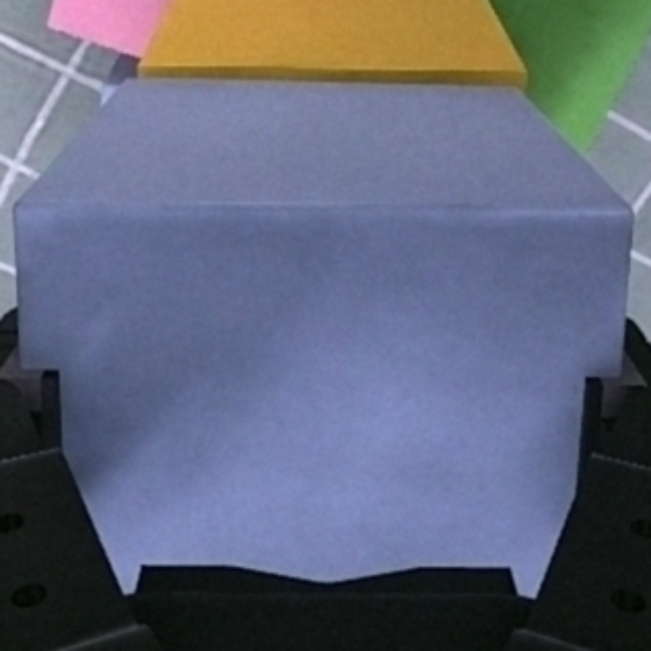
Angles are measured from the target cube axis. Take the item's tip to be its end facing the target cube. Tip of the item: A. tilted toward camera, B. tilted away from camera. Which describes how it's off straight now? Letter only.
B
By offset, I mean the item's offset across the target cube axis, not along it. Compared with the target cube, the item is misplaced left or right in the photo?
Left
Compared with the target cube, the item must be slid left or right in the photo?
Right
